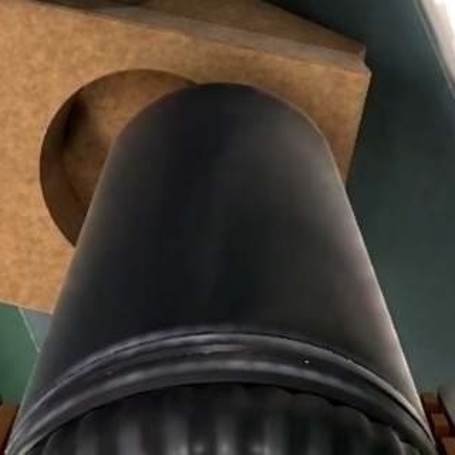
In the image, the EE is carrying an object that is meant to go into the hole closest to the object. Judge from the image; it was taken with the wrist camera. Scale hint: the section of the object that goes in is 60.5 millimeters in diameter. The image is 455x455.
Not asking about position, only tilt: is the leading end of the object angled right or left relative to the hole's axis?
left
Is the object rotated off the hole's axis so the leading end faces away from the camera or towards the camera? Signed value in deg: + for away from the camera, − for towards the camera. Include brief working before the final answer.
Leading end at (220, 178)
50 mm back along its center line: (220, 348)
If it were straight, that would be at (197, 298)
The difference has a component of 43.6 px away from the camera
At about 5.17 px/mm, that's 43.6 / 5.17 = 8.4 mm
Its rear end leans asin(8.4 / 50) = 10° that way, so its leading end points towards the camera
So: -10
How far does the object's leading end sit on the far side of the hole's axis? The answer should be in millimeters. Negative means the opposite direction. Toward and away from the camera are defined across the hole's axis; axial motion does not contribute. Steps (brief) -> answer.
Leading end at (220, 178), hole at (145, 175)
Gap along the axis ≈ 8.9 mm
Pushed straight in, it lands at (222, 165)
Its miss has a component of 35.4 px towards the camera
Scale that way ≈ 3.38 px/mm
Offset = 35.4 / 3.38 = 10.5 mm
So: -10.5
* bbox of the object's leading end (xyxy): [110, 80, 329, 266]
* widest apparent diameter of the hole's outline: 217 px
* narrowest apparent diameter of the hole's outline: 204 px
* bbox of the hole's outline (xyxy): [39, 69, 253, 277]
